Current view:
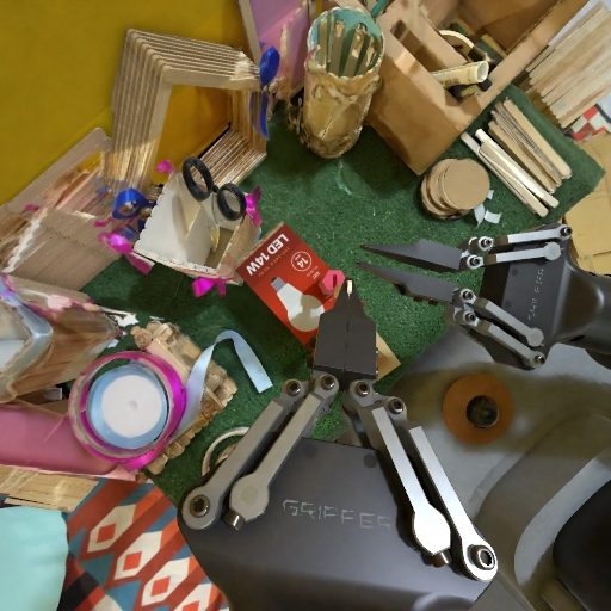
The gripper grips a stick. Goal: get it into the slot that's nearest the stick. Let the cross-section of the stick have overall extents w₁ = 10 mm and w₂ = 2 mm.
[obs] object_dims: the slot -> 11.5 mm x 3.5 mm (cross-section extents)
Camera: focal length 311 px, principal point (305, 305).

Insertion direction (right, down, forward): [-0.05, 0.01, 1.00]
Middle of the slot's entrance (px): (334, 281)
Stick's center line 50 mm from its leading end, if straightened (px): (345, 288)
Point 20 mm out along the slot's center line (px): (338, 278)
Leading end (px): (335, 292)
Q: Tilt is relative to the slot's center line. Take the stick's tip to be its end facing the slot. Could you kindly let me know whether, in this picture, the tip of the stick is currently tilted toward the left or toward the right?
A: The tip is tilted toward the right.
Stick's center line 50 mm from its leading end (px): (339, 291)
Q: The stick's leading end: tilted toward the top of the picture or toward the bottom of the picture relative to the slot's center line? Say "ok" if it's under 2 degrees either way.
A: Up
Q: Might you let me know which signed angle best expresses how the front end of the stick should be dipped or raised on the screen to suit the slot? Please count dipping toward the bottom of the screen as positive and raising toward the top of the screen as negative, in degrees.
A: +3°
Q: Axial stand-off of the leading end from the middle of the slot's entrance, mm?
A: Unclear from nearly end-on: about 0 to 20 mm. A side view would help.
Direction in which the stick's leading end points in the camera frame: [0.04, -0.04, 1.00]
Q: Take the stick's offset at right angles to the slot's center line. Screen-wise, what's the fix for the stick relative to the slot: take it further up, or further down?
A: Take it further up on the screen.
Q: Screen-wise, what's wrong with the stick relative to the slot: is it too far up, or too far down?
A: It's too far down on the screen.
